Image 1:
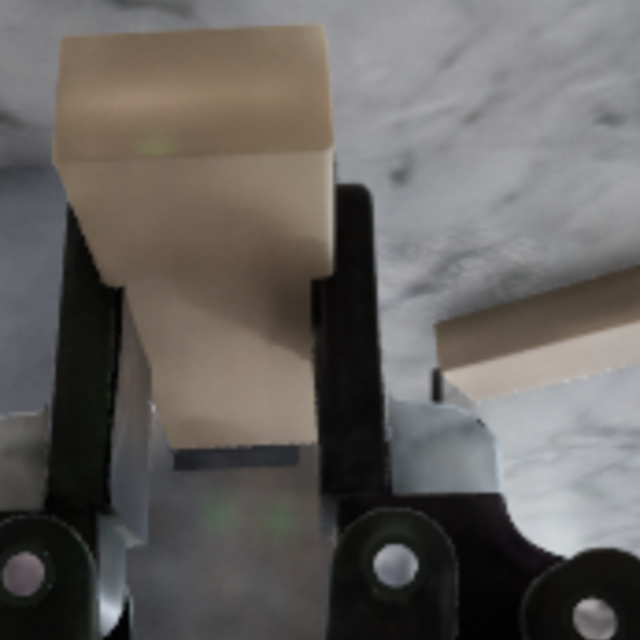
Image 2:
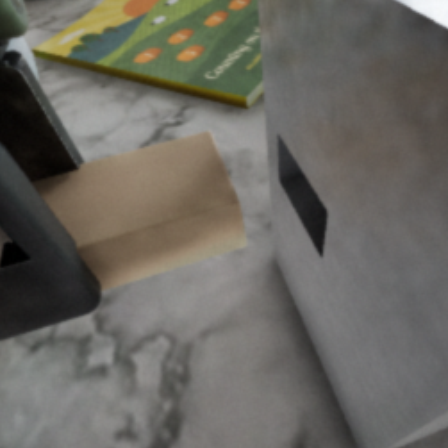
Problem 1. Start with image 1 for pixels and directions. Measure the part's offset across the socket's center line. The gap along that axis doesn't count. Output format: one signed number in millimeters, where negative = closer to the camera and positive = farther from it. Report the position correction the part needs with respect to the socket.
3.4
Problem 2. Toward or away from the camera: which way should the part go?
Away from the camera
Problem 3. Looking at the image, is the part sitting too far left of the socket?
No
